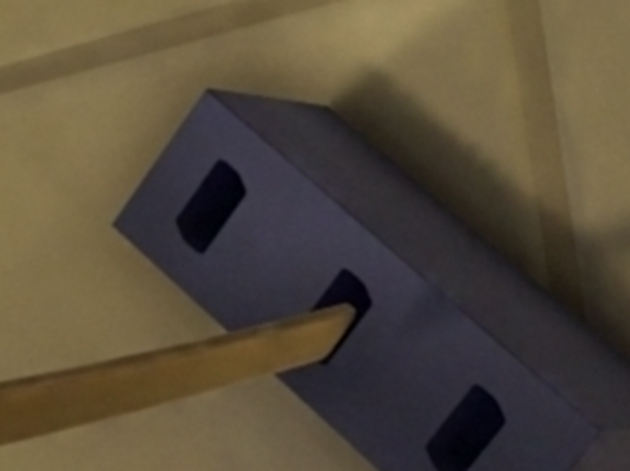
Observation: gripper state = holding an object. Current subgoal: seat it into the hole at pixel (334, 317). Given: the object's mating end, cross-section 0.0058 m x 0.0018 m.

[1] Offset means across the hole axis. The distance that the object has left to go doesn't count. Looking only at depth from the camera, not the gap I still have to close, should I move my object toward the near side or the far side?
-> Toward the far side.
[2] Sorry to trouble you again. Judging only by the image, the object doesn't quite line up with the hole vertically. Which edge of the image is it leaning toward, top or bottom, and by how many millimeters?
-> Bottom, 1 mm
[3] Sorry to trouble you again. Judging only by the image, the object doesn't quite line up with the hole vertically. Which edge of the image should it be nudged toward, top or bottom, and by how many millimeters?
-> Top, 1 mm
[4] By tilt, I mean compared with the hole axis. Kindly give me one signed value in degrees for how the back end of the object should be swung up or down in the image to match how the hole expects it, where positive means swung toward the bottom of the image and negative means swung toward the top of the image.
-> -4°
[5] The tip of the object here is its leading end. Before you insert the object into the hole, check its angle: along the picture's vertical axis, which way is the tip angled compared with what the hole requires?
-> Up
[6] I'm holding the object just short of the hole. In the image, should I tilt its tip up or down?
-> Down
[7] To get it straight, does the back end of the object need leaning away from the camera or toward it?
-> Away from the camera
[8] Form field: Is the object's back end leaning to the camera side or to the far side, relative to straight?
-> The back end leans 5° to the camera side.
